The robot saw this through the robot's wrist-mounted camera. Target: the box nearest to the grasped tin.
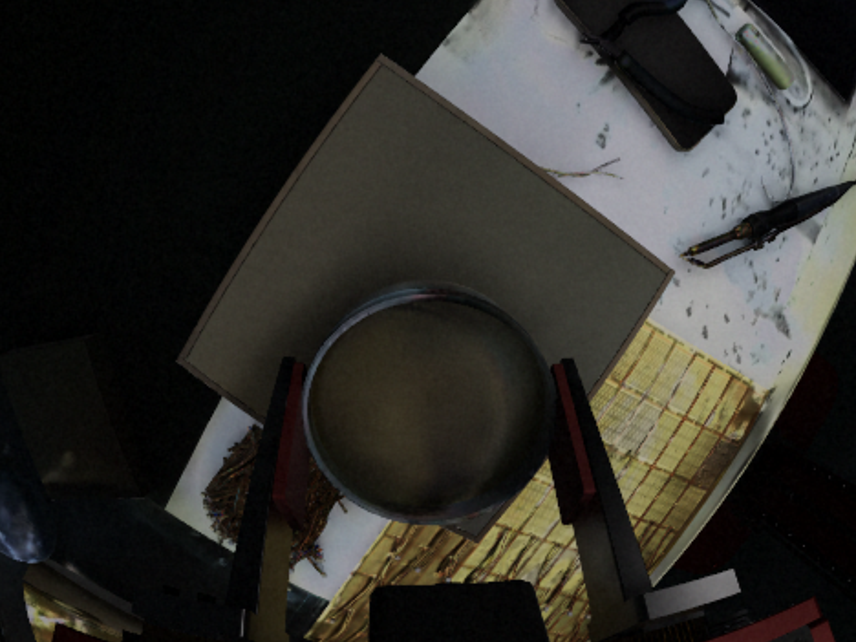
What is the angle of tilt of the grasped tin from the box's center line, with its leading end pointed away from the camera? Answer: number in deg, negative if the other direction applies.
0
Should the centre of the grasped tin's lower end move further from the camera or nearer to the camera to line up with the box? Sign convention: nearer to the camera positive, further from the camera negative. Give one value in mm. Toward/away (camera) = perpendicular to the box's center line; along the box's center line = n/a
16.8
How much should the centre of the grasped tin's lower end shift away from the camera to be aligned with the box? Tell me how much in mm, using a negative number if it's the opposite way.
-16.8
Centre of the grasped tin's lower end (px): [426, 386]
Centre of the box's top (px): [428, 325]
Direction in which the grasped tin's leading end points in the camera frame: [-0.13, 0.00, 0.99]
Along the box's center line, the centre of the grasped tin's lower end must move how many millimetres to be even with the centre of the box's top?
Can't tell exactly from nearly end-on: roughly 5 to 24 mm. A side view would settle it.
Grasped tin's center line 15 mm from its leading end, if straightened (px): [429, 402]
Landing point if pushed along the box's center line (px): [424, 373]
